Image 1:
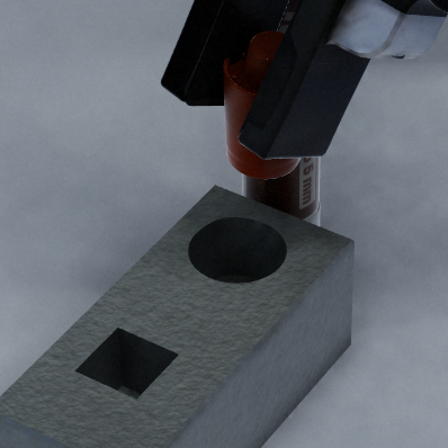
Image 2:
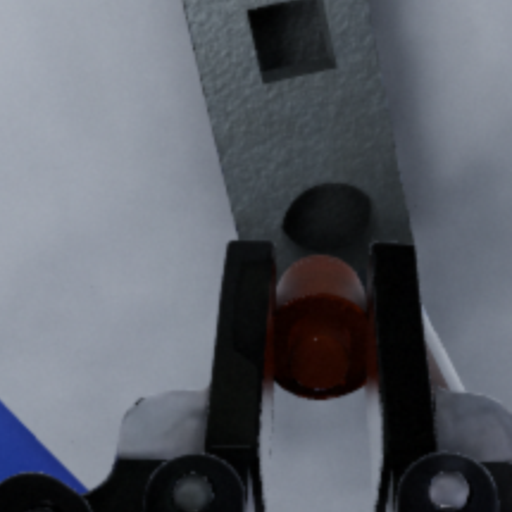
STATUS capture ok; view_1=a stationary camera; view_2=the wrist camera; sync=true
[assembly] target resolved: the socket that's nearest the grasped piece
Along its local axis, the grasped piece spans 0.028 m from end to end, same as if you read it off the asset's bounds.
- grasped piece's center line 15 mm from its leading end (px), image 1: x=268, y=97
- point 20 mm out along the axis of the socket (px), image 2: x=345, y=266
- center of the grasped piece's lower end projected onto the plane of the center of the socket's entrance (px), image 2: x=307, y=244
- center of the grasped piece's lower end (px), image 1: x=263, y=154
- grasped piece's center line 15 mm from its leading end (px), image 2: x=319, y=328
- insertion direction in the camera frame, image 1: [0.02, 0.72, 0.69]
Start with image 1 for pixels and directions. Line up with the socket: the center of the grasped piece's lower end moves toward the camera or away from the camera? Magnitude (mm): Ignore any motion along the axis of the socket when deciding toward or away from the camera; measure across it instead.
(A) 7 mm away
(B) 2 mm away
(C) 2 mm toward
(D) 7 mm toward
B
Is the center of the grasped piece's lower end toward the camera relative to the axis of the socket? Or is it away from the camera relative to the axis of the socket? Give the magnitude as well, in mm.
2 mm toward
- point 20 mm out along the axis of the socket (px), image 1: x=236, y=174
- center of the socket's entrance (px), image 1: x=237, y=249
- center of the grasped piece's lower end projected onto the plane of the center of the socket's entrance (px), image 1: x=263, y=255
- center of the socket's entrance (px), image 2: x=333, y=232
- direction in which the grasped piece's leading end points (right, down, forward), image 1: [-0.04, 0.67, 0.74]
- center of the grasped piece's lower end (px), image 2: x=319, y=293
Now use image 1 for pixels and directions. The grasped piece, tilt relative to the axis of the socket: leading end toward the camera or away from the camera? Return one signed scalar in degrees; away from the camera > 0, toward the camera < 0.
4
